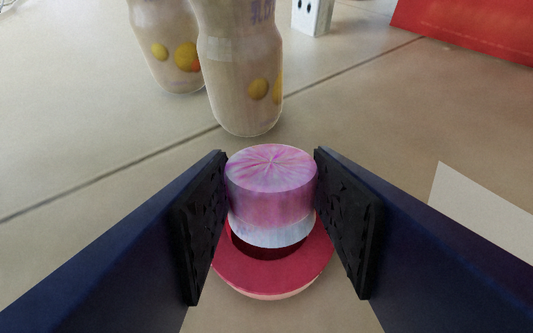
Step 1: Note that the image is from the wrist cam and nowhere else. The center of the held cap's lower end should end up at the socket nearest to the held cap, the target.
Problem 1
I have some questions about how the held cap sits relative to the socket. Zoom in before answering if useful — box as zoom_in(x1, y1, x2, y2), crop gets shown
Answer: zoom_in(160, 140, 350, 330)
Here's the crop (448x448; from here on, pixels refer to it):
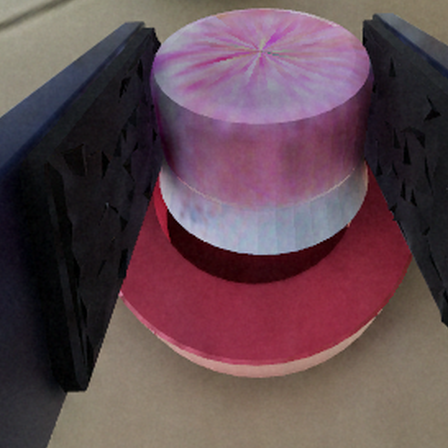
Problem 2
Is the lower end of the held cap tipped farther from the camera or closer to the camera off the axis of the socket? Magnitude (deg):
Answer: 19° closer
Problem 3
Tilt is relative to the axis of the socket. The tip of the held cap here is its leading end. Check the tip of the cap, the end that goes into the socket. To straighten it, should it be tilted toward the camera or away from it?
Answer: Away from it
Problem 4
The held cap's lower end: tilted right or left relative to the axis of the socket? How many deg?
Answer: 2° left
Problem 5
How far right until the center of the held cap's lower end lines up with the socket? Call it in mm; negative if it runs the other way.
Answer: -1.8
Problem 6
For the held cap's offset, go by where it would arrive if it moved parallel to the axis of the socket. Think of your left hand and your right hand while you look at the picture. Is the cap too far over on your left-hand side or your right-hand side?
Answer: It's too far over on the right-hand side.
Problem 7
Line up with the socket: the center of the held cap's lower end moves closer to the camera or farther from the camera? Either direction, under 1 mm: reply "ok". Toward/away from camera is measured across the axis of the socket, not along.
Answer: farther
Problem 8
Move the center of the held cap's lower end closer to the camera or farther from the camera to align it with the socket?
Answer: farther
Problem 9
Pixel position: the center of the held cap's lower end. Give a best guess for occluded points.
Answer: (263, 165)
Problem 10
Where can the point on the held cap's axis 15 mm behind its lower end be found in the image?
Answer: (262, 102)
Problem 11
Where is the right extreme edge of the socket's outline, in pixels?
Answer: (355, 169)
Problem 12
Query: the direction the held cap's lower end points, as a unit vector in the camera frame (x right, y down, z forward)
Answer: [0.02, 0.84, 0.54]
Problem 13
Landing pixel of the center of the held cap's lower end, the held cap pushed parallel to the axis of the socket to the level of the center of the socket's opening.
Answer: (264, 184)
